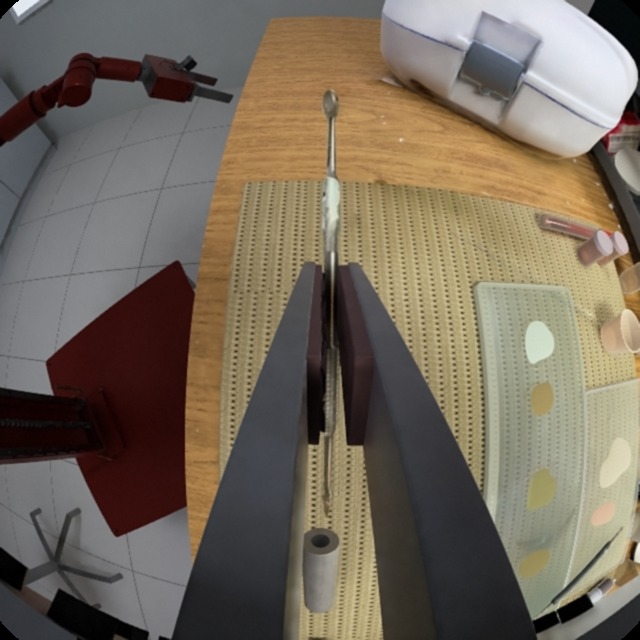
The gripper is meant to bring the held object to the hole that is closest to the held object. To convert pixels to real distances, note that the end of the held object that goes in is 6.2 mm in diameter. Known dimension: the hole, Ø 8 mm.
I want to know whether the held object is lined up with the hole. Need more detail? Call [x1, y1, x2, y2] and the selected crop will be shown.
[270, 450, 420, 600]
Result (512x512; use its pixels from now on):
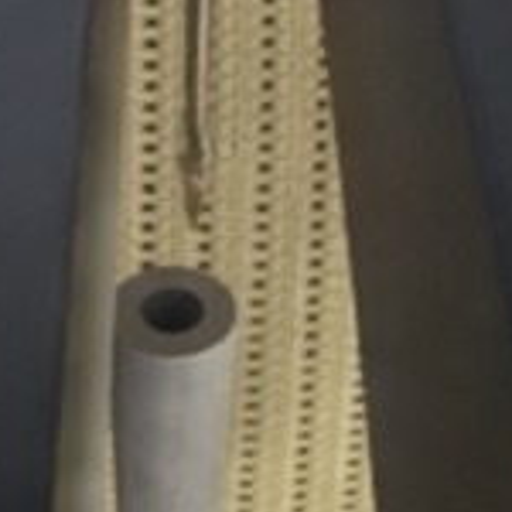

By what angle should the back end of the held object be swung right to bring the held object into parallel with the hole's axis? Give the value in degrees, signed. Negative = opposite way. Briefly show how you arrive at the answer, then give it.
Leading end at (193, 230)
20 mm back along its center line: (196, 83)
If it were straight, that would be at (197, 101)
The difference has a component of 0.9 px left
At about 9.78 px/mm, that's 0.9 / 9.78 = 0.1 mm
Its back end leans asin(0.1 / 20) = 0° that way
Final answer: 0

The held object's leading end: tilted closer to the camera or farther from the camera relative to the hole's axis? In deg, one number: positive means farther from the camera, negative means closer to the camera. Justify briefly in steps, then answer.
If it were straight, the held object would be seen about 43° from end-on
It's seen about 52° from end-on
Its back end leans 52 - 43 = 9° farther from the camera, so its leading end points closer to the camera
Final answer: -9

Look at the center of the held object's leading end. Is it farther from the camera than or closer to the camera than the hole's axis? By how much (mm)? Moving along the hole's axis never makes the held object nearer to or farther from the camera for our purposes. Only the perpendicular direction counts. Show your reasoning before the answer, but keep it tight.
Leading end at (193, 230), hole at (172, 310)
Gap along the axis ≈ 20.3 mm
Pushed straight in, it lands at (189, 333)
Its miss has a component of 23.5 px closer to the camera
Scale that way ≈ 5.84 px/mm
Offset = 23.5 / 5.84 = 4.0 mm
Final answer: closer, 4.0 mm
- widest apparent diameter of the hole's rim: 64 px
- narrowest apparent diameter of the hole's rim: 46 px
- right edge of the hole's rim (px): (204, 310)
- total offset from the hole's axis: 4.6 mm
